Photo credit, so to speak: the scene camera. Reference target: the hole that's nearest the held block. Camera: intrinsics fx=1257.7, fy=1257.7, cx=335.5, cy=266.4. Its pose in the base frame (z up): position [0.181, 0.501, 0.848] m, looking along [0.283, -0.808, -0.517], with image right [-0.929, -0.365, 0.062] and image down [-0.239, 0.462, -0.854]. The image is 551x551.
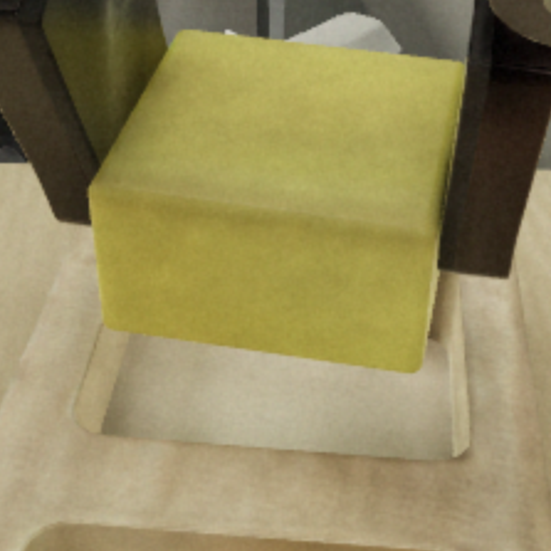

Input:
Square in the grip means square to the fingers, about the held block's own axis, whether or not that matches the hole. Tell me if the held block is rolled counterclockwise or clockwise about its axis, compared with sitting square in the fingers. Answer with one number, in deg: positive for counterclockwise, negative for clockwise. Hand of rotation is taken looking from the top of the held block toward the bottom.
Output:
-1
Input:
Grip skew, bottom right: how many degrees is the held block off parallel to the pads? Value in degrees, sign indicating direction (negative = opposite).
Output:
0
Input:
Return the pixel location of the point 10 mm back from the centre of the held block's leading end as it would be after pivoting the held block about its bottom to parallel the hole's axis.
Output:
(294, 173)
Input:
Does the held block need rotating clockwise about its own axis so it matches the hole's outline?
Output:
No
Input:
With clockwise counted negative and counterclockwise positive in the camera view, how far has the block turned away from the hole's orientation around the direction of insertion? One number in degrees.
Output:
-7°
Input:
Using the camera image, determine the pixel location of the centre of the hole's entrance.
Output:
(282, 334)
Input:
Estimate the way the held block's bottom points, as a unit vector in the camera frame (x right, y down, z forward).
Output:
[-0.03, 0.77, 0.63]
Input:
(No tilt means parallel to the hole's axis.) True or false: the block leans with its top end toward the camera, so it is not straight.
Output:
True
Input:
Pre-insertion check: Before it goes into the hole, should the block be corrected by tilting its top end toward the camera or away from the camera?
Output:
Its top end should be tilted 8° away from the camera.
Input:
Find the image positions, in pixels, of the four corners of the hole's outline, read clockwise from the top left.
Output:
(133, 232), (458, 258), (473, 464), (58, 430)
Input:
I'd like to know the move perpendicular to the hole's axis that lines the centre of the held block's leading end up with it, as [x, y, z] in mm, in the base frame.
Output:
[0.6, -0.4, 0.0]
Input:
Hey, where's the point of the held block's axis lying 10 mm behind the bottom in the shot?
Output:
(291, 180)
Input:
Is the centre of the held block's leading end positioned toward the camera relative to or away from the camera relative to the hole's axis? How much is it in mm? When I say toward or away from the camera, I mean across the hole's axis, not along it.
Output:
Toward, 0.5 mm
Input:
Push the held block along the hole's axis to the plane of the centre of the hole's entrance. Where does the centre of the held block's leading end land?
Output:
(286, 337)
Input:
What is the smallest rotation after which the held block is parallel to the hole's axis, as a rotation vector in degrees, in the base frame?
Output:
[8, 1, 0]
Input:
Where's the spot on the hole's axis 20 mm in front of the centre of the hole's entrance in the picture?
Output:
(290, 170)
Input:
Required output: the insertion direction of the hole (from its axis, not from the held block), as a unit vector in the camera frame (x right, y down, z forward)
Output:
[-0.06, 0.85, 0.52]
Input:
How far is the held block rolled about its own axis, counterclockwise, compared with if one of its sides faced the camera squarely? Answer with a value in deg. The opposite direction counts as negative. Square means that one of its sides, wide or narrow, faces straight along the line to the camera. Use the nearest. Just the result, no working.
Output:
-11
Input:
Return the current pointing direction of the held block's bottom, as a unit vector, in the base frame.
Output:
[0.02, -0.14, -0.99]
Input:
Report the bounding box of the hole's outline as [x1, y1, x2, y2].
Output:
[58, 232, 473, 464]
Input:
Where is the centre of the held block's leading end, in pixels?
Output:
(290, 258)
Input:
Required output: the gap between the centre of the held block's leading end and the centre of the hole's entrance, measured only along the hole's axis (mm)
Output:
10.0 mm
